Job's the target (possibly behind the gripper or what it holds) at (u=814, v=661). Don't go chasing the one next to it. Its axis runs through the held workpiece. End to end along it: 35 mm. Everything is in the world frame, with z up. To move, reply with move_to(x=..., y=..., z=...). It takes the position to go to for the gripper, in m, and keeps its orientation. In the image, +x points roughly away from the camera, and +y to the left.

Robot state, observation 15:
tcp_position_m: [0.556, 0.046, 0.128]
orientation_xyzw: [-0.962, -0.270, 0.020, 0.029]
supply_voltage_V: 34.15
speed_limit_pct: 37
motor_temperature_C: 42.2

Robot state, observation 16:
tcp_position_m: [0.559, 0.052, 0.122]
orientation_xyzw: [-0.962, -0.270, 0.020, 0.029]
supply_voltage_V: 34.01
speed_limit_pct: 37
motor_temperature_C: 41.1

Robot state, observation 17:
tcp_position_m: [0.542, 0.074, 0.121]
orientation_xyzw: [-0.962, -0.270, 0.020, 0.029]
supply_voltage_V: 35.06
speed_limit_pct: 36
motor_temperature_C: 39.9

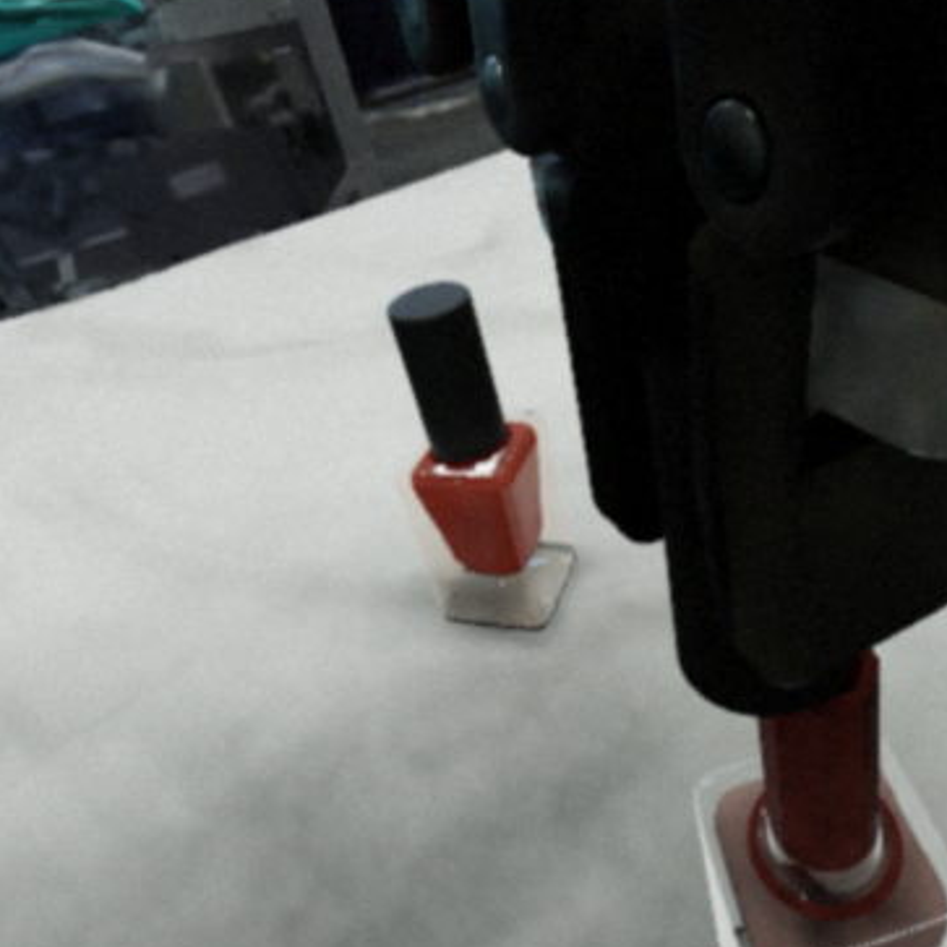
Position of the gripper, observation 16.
[0.559, 0.052, 0.122]
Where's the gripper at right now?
[0.542, 0.074, 0.121]
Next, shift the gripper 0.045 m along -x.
move_to(x=0.497, y=0.074, z=0.121)
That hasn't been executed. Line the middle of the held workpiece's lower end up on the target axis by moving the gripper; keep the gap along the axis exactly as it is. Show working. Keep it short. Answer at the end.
Now at [0.542, 0.074, 0.121]
Move by [0.001, -0.005, 0.000]
x: 0.542 + 0.001 = 0.543
y: 0.074 - 0.005 = 0.069
z: 0.121 + 0.000 = 0.121
=> move_to(x=0.543, y=0.069, z=0.121)
